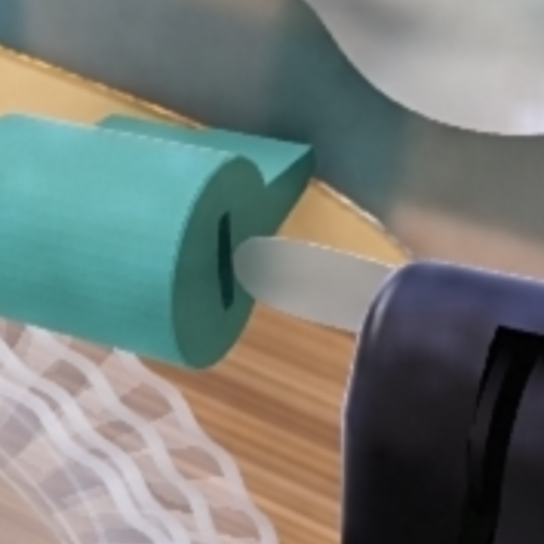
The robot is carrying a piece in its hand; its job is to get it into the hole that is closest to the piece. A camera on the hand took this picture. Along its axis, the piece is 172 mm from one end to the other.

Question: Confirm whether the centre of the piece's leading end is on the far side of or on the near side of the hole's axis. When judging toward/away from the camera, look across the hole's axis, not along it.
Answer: near side
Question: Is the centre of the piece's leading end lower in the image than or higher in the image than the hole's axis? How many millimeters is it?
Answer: higher, 0.2 mm
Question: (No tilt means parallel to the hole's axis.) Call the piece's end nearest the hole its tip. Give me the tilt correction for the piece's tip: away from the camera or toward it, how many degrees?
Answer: Toward the camera, 6°
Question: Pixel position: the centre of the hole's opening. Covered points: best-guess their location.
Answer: [224, 264]
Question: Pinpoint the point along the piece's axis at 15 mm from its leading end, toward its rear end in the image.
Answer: [310, 282]
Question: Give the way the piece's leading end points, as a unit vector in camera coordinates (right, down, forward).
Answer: [-0.87, -0.21, 0.44]
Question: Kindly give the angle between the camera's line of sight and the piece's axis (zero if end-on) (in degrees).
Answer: 60°
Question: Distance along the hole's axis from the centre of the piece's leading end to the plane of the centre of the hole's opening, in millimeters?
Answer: 3.0 mm
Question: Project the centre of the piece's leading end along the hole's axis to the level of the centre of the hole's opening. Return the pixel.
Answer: [218, 261]
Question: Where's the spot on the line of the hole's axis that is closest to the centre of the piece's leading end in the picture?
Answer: [240, 267]
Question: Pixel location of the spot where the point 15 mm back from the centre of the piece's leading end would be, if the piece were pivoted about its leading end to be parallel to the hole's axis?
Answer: [314, 283]
